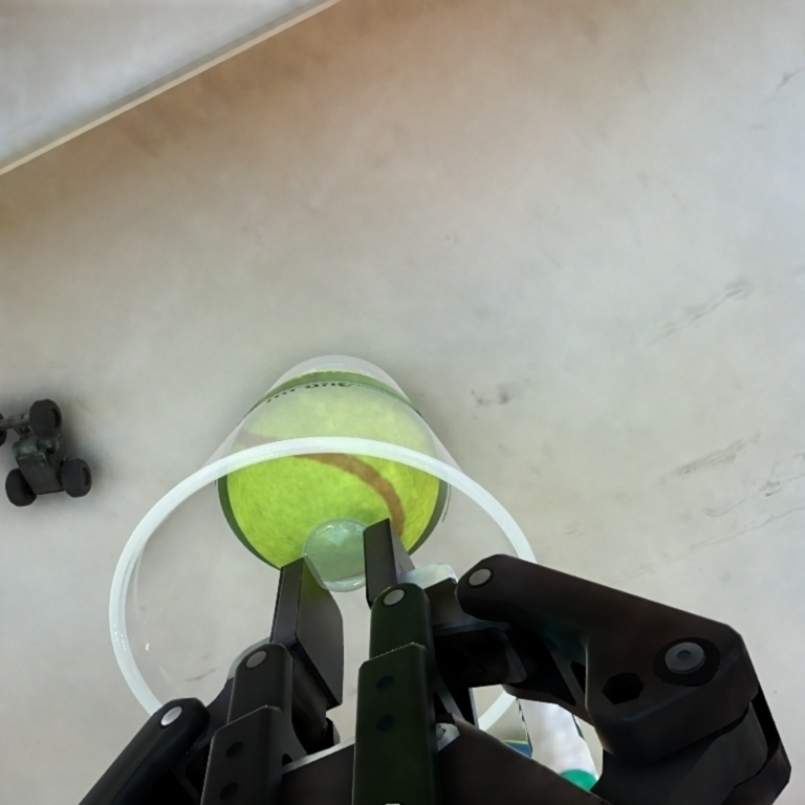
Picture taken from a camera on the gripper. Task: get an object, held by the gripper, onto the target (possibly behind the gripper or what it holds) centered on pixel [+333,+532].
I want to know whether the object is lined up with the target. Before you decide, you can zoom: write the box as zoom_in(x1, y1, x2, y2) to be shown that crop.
zoom_in(250, 480, 410, 640)
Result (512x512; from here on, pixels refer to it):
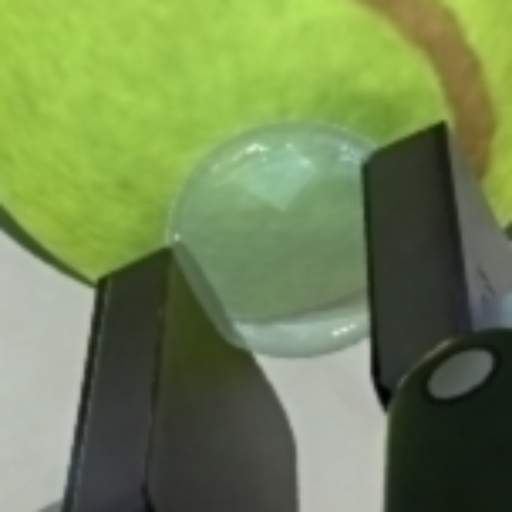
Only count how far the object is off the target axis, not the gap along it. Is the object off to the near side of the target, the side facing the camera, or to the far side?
far
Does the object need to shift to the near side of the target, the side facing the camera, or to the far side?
near
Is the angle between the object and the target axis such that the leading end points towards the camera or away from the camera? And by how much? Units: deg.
away, 7°
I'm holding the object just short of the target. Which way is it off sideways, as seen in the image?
Right.
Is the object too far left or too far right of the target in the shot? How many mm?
Right, 3 mm
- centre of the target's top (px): x=265, y=167
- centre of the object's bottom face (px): x=296, y=223
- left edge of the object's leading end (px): x=173, y=222
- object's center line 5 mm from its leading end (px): x=295, y=251
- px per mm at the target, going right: 12.0
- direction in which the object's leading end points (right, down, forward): [-0.07, -0.28, 0.96]
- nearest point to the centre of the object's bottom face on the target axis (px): x=264, y=205
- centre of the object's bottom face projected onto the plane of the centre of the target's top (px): x=296, y=184
